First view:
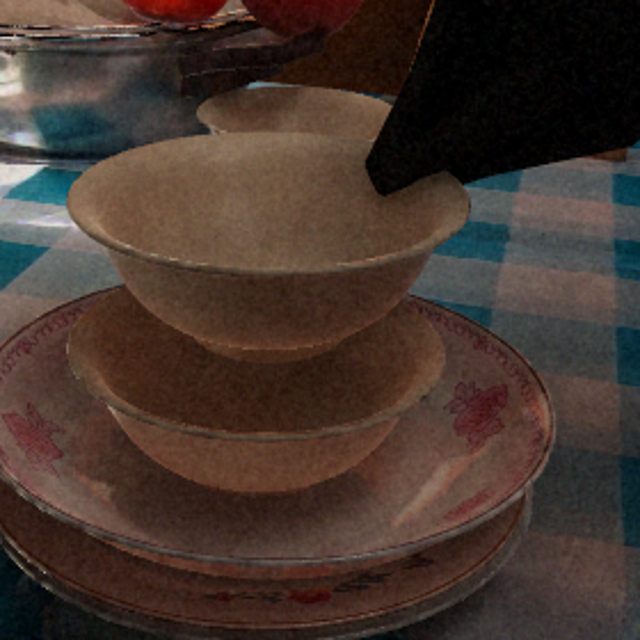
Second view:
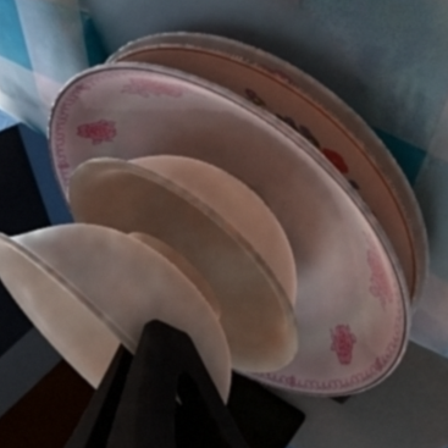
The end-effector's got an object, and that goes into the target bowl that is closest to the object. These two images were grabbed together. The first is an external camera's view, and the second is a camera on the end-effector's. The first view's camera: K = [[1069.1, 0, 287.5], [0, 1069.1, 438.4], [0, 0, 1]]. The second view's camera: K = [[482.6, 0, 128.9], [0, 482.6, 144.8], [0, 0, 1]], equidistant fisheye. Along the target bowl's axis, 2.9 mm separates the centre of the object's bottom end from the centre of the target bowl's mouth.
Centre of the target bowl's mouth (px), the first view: [259, 339]
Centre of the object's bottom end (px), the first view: [268, 325]
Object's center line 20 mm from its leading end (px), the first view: [268, 265]
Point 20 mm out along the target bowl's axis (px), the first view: [260, 279]
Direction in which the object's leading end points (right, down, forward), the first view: [-0.01, 0.84, 0.54]
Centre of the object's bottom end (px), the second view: [170, 280]
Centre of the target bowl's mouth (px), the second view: [171, 278]
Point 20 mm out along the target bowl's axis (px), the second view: [138, 313]
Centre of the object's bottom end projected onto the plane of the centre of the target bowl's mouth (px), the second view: [174, 275]
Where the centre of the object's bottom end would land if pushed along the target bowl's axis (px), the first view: [268, 334]
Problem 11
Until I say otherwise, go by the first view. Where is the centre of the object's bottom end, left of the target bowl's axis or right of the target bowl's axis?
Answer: Right
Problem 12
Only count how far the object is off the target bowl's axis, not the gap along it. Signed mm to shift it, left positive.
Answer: 2.8 mm
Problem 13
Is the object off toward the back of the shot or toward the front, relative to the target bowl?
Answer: Toward the back
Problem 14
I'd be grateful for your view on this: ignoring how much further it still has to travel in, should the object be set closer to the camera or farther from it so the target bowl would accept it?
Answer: closer
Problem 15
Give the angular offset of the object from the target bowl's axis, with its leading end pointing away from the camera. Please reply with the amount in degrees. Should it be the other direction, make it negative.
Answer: 0.0
